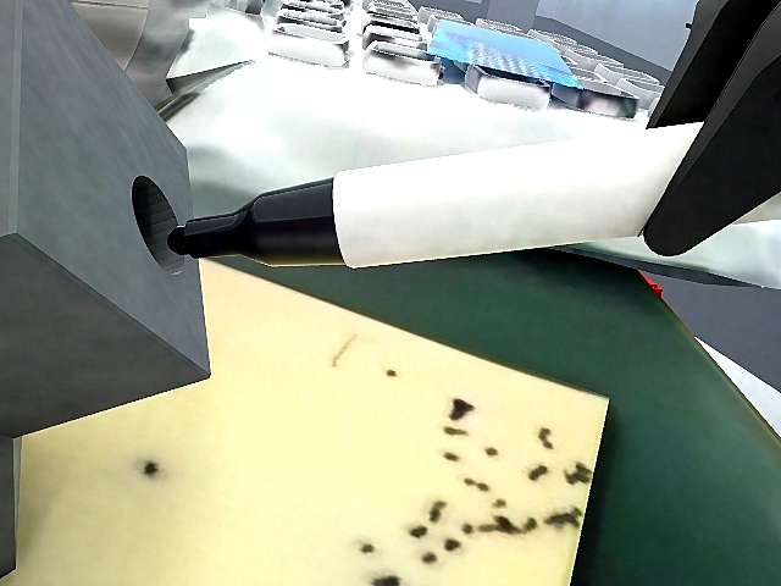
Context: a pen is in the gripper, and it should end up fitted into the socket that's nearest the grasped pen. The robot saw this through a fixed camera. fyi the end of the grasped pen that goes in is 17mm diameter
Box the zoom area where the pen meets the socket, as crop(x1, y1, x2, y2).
crop(10, 0, 480, 470)
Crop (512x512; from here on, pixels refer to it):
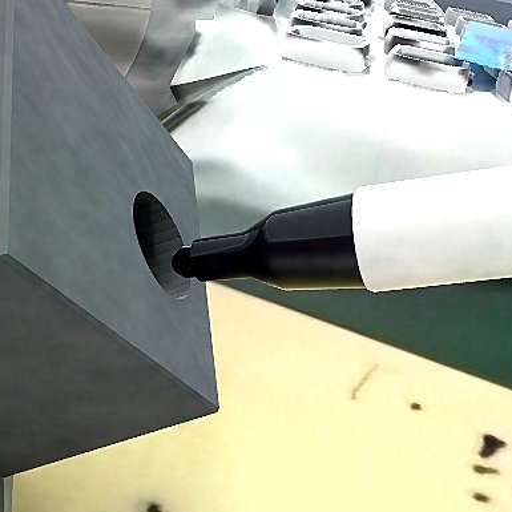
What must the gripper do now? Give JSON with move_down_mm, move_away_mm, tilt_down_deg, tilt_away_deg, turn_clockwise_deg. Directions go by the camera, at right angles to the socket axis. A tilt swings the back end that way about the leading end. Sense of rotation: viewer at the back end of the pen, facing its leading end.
{"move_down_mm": -3.4, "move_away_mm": 1.4, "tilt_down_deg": -10, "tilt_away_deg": 3, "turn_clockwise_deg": 0}
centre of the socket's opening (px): (163, 245)
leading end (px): (172, 264)
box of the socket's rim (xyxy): [132, 191, 190, 299]
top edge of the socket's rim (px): (142, 191)
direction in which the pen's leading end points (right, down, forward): [-0.99, 0.11, 0.13]
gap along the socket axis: 0.9 mm
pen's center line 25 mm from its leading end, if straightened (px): (313, 217)
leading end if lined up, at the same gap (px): (168, 243)
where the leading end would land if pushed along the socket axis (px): (167, 265)
